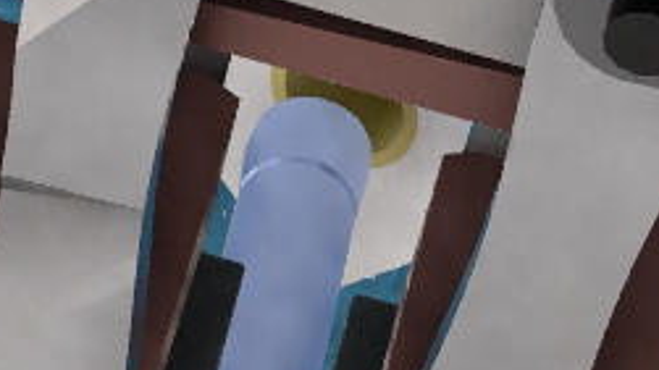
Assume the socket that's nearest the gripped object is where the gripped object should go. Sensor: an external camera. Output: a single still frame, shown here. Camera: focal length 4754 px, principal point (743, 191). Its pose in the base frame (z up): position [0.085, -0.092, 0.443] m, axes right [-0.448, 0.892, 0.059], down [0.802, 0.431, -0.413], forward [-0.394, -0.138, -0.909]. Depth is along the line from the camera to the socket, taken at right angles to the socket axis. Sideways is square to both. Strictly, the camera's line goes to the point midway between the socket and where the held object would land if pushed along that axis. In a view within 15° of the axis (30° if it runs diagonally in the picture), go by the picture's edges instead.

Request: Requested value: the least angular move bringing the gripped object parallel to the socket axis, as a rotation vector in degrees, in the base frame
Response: [8, 8, -16]
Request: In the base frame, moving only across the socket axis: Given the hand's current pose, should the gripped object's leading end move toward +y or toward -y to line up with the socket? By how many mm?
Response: -y, 0.1 mm
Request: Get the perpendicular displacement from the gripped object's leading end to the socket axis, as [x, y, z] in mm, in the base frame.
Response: [-0.1, -0.1, 0.1]
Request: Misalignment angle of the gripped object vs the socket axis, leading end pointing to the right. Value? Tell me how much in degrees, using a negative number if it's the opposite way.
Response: -14
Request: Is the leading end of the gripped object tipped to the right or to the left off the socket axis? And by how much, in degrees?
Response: left, 14 deg
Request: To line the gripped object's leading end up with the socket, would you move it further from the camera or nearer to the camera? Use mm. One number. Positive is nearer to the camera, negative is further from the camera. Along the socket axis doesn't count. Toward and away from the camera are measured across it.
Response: 0.1
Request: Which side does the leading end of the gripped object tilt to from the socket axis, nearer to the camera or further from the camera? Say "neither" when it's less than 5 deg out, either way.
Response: further
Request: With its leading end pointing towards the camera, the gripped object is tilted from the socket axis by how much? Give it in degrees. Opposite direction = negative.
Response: -14
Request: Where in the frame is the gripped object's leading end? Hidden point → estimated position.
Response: (312, 141)
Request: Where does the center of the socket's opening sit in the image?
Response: (343, 100)
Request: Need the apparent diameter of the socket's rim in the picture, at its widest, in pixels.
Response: 132 px
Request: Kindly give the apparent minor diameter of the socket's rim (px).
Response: 94 px
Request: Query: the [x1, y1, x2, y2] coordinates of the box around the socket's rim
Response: [285, 44, 403, 155]
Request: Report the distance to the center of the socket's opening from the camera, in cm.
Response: 42.8 cm
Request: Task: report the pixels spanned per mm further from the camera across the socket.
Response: 8.0
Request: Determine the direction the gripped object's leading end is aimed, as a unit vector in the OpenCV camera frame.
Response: [0.05, -0.55, 0.84]
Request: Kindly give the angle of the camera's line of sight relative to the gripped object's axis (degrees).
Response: 33 deg
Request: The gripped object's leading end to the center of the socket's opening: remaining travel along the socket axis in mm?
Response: 6.5 mm
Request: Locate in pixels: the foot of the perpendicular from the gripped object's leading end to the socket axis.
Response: (311, 139)
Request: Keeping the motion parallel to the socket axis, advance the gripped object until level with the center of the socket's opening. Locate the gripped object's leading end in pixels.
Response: (344, 101)
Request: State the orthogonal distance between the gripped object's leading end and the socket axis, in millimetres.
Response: 0.2 mm
